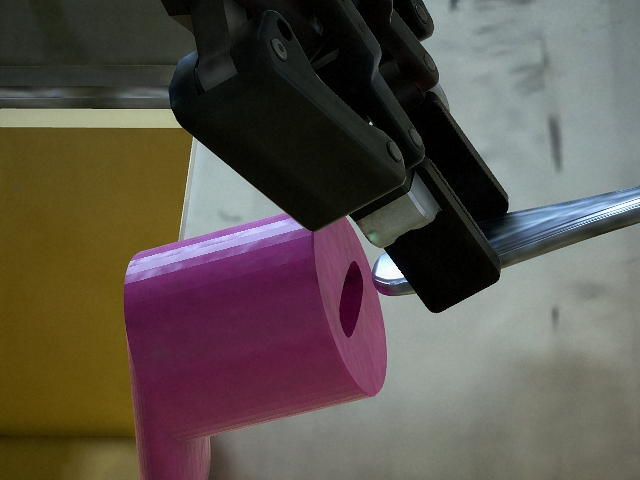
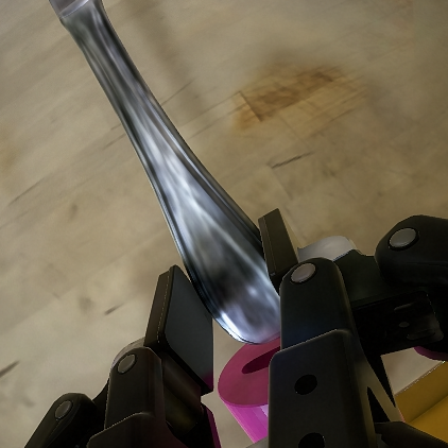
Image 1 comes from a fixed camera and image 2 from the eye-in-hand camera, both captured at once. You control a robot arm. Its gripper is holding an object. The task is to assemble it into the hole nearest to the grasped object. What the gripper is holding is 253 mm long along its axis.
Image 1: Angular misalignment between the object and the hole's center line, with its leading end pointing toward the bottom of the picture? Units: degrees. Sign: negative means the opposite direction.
1
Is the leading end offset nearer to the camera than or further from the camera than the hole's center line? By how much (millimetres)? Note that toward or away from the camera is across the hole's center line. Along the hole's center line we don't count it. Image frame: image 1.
4.4 mm nearer
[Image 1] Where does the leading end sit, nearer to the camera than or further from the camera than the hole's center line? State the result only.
nearer
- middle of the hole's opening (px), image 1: [351, 298]
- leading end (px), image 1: [372, 276]
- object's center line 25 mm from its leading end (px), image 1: [463, 251]
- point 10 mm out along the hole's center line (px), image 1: [387, 289]
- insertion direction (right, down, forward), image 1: [-0.93, 0.24, 0.29]
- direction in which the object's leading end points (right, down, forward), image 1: [-0.93, 0.26, 0.27]
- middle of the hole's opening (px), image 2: [283, 352]
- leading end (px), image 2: [277, 338]
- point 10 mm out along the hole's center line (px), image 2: [269, 329]
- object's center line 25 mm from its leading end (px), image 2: [236, 274]
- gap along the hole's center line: 8.2 mm
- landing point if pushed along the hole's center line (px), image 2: [289, 358]
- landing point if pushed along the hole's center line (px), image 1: [342, 284]
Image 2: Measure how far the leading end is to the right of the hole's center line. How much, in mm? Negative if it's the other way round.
0.6
